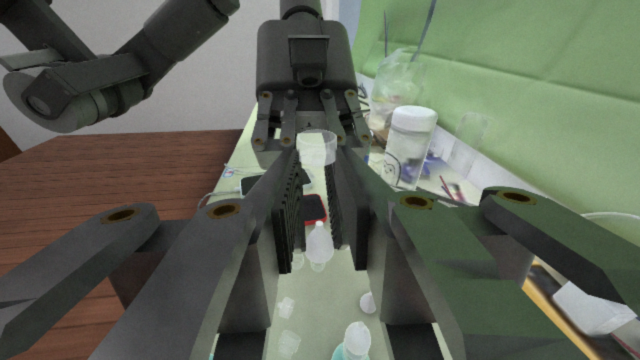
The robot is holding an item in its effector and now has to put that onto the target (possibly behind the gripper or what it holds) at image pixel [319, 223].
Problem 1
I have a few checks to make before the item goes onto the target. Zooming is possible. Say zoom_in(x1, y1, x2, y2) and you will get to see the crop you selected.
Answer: zoom_in(250, 80, 410, 240)
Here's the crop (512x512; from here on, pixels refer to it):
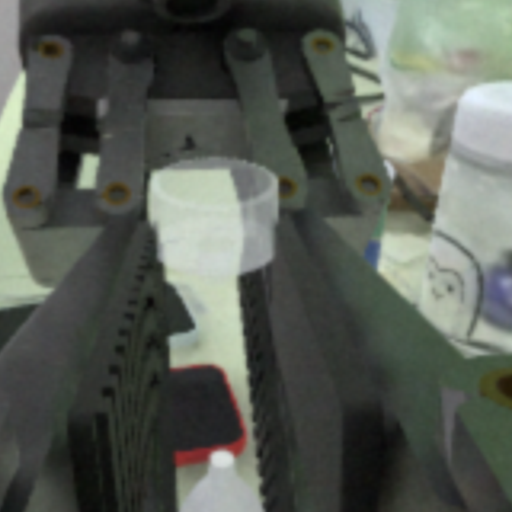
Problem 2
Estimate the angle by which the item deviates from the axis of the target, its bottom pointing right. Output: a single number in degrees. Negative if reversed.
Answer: 0
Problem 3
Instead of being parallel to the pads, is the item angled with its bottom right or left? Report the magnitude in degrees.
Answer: Left, 2°
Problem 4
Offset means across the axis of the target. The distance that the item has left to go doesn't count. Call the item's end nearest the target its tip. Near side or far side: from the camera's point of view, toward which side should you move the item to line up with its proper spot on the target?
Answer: Near side
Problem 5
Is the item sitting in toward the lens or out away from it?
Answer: out
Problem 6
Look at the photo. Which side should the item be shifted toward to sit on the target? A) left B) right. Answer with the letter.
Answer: B
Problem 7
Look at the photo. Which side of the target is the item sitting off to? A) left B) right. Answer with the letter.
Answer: A
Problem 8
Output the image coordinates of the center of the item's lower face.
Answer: [215, 276]
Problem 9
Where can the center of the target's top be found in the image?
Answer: [222, 458]
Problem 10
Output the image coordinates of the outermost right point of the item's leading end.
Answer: [231, 276]
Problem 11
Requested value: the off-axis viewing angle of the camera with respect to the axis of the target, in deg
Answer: 45°
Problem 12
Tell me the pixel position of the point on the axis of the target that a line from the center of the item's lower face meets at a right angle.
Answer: [223, 288]
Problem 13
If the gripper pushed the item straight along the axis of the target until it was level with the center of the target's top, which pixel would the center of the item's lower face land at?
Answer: [215, 444]
